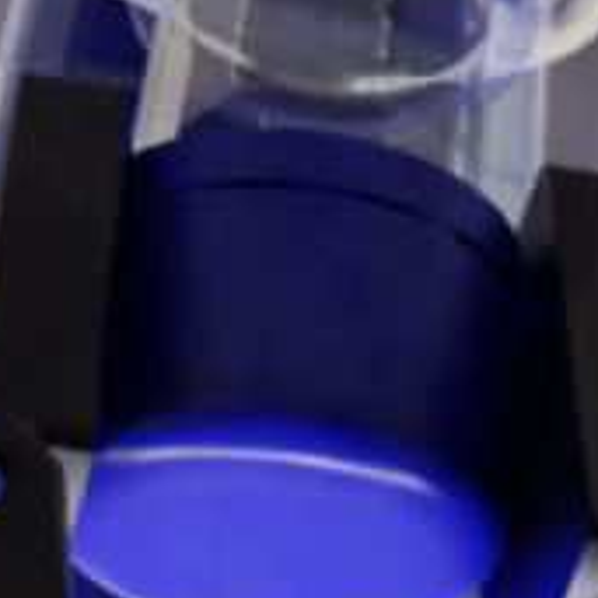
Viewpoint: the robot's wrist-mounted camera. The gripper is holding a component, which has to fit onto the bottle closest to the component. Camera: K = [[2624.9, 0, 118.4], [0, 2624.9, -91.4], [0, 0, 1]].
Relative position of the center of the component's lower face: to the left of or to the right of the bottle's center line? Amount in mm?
0 mm
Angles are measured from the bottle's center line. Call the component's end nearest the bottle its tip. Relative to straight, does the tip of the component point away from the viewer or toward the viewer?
toward
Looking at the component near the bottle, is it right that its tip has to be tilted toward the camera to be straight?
No
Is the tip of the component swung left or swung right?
It's swung left.
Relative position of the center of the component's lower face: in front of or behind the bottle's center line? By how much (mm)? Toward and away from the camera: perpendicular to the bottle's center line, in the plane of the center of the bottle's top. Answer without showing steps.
0 mm
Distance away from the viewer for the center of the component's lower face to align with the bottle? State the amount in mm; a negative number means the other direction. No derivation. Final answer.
0
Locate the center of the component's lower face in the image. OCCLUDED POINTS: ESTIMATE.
(295, 256)
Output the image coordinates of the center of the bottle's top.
(303, 202)
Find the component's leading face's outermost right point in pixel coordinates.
(522, 282)
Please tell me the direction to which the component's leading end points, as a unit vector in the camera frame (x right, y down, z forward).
[0.12, -0.77, 0.62]
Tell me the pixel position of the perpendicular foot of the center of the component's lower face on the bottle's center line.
(295, 258)
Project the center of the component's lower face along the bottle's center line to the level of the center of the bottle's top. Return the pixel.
(302, 200)
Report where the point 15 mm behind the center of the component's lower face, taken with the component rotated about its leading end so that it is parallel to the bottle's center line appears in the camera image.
(271, 427)
